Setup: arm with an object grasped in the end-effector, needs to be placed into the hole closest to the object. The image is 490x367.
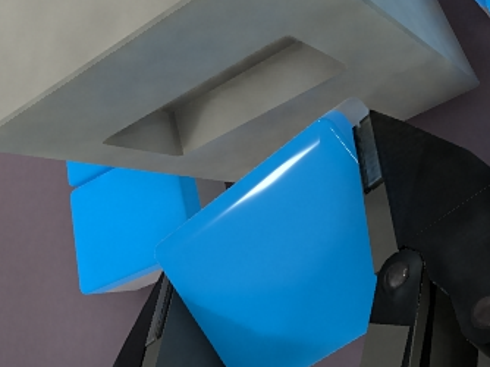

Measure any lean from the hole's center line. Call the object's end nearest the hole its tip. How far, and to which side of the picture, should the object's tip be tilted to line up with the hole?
21° to the right
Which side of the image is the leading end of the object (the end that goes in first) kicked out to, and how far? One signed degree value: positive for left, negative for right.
21°
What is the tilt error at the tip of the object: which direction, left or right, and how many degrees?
Left, 21°
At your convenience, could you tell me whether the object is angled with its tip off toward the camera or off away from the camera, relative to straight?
Toward
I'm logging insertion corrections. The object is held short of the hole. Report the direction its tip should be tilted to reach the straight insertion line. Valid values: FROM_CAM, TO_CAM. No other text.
FROM_CAM
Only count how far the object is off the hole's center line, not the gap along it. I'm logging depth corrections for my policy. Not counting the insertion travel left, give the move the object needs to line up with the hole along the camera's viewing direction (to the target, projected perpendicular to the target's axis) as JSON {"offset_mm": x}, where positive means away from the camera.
{"offset_mm": -4}
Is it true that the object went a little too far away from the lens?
Yes
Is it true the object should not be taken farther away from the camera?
Yes
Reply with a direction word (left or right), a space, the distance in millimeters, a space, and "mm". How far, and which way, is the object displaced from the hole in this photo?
right 3 mm
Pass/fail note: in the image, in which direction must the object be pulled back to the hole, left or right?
Left
